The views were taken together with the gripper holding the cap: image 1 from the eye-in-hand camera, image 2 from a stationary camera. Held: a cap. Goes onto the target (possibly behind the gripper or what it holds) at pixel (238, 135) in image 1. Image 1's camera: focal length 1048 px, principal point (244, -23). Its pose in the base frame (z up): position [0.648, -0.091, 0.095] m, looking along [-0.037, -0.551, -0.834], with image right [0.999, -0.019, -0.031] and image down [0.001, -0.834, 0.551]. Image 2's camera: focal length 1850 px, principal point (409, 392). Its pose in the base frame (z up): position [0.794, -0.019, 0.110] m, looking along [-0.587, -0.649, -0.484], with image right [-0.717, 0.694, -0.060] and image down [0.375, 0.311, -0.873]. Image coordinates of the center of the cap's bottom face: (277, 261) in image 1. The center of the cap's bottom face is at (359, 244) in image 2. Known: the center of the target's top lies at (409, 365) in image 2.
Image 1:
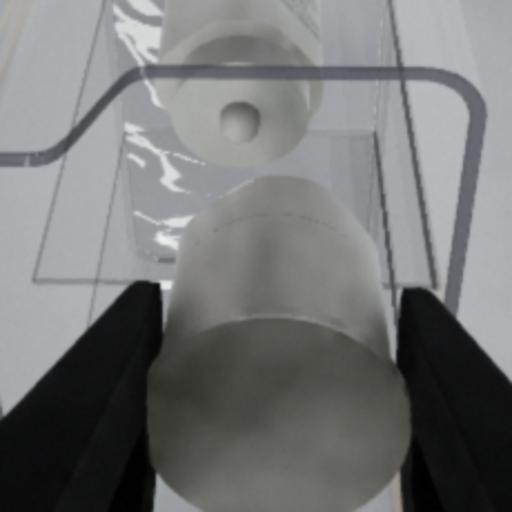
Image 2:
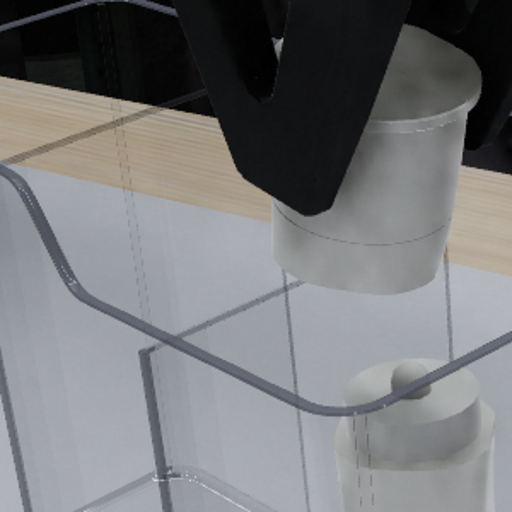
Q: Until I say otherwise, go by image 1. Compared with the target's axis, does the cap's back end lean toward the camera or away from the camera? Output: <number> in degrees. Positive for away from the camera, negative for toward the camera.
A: -12
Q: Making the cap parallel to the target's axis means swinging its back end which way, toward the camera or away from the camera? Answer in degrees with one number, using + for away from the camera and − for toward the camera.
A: 12
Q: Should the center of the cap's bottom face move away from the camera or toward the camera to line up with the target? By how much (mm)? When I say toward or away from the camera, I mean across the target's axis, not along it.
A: 2 mm toward
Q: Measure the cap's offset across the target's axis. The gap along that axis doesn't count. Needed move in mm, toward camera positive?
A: 2 mm
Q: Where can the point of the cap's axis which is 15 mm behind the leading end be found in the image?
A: (275, 348)
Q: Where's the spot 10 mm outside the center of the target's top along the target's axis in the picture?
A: (235, 189)
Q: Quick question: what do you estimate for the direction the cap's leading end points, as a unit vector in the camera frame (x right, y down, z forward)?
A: [0.04, -0.36, 0.93]
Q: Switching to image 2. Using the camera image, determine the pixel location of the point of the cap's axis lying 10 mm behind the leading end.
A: (365, 179)
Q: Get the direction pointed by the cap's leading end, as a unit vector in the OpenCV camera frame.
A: [-0.09, 0.79, 0.61]
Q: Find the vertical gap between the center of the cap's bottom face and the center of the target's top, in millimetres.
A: 20
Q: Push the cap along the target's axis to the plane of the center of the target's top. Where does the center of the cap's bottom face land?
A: (370, 374)
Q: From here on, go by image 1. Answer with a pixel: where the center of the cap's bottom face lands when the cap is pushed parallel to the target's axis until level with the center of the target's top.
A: (278, 149)
